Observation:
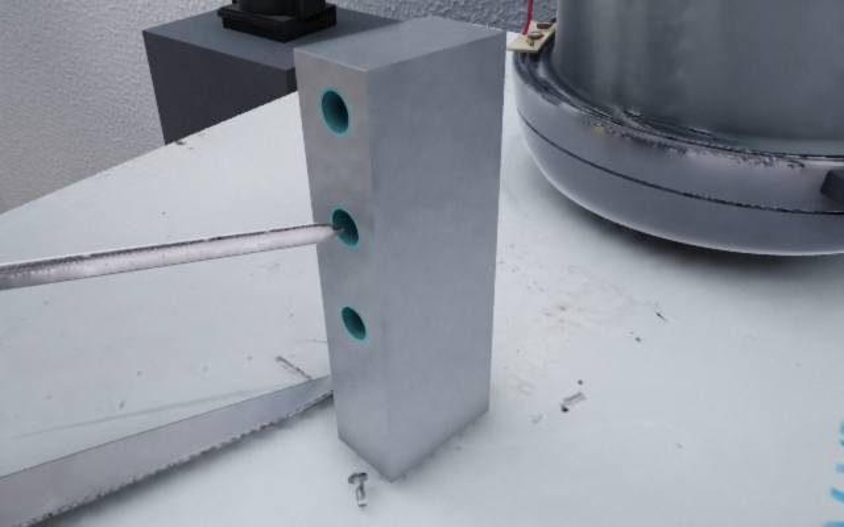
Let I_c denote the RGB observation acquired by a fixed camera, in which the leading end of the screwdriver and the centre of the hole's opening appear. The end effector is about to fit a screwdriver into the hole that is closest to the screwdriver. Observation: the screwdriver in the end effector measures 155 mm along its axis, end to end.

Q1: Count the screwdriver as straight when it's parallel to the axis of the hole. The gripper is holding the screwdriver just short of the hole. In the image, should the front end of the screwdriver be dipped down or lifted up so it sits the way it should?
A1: up
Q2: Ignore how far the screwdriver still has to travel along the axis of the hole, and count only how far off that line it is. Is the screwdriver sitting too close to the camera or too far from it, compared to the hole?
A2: Too close
